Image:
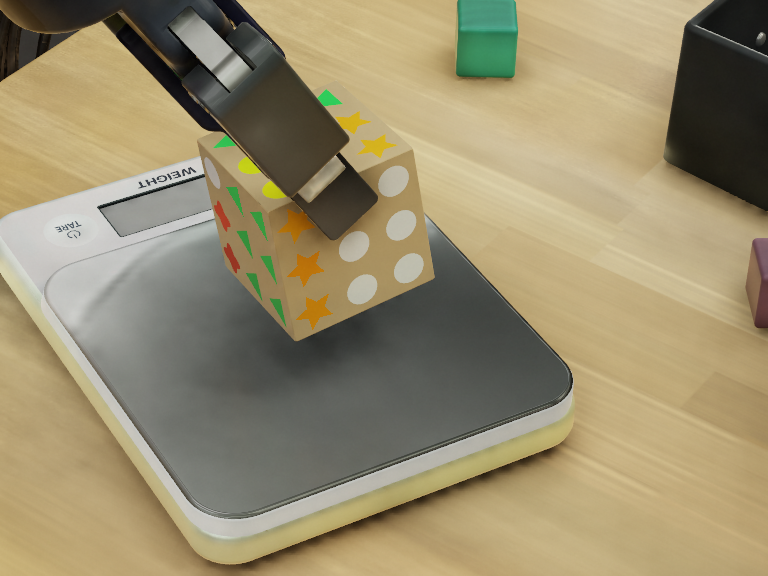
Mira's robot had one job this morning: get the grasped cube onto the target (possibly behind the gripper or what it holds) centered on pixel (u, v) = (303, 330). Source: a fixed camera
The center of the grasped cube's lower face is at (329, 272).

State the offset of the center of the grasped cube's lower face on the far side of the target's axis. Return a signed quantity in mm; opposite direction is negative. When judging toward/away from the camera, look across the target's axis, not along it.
-0.2
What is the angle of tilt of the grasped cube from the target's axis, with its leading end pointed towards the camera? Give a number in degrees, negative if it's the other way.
+2
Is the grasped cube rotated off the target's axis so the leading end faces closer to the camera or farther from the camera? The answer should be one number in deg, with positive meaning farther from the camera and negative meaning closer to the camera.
-2
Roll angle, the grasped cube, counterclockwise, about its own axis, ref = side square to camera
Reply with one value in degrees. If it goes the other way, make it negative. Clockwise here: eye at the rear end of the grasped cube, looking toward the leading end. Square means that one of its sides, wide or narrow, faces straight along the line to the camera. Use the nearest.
+21
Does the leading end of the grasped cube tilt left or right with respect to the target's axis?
right
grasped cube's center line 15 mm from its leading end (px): (322, 238)
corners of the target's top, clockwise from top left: (26, 274), (381, 163), (594, 389), (210, 531)
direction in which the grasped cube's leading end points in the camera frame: [0.14, 0.79, 0.60]
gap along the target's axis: 27.0 mm
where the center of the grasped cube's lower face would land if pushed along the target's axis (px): (328, 331)
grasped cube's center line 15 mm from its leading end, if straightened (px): (329, 239)
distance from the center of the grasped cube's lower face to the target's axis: 8.7 mm
